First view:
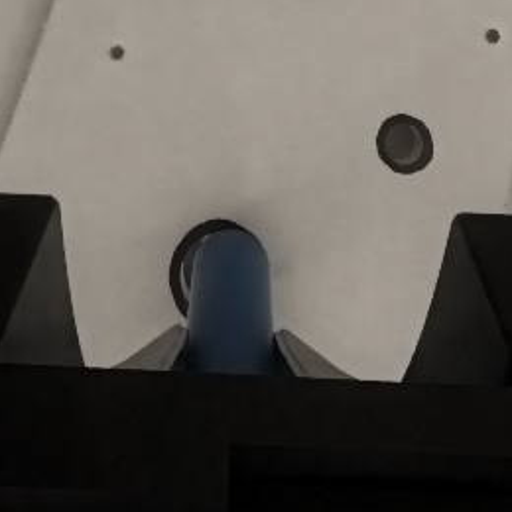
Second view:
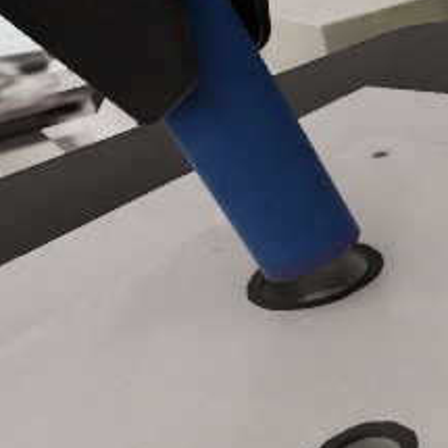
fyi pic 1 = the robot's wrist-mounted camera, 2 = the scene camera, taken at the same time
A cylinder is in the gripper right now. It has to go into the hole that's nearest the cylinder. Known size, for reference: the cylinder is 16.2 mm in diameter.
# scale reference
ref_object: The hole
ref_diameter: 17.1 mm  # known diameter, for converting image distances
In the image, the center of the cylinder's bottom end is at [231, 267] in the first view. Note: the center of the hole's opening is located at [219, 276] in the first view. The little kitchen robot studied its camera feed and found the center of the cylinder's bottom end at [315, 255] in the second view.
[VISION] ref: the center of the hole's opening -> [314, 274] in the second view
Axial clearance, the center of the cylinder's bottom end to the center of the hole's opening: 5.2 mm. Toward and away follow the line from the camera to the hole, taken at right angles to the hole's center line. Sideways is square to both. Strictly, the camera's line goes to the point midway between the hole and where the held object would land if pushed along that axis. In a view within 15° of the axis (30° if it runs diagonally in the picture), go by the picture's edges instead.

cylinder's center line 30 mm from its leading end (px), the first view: [229, 358]
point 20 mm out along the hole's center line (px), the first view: [217, 303]
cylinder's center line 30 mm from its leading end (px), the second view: [205, 76]
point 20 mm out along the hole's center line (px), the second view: [277, 162]
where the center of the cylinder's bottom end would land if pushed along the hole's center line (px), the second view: [324, 282]
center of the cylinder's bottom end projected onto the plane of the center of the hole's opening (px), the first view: [231, 261]

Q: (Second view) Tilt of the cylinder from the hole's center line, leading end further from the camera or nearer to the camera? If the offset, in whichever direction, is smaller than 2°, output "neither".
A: nearer

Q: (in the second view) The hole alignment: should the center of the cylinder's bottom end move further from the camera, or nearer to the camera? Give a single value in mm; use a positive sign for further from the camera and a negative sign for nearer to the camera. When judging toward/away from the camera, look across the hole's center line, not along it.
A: 4

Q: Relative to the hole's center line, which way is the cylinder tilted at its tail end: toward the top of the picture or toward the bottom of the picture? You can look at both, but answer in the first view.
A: down
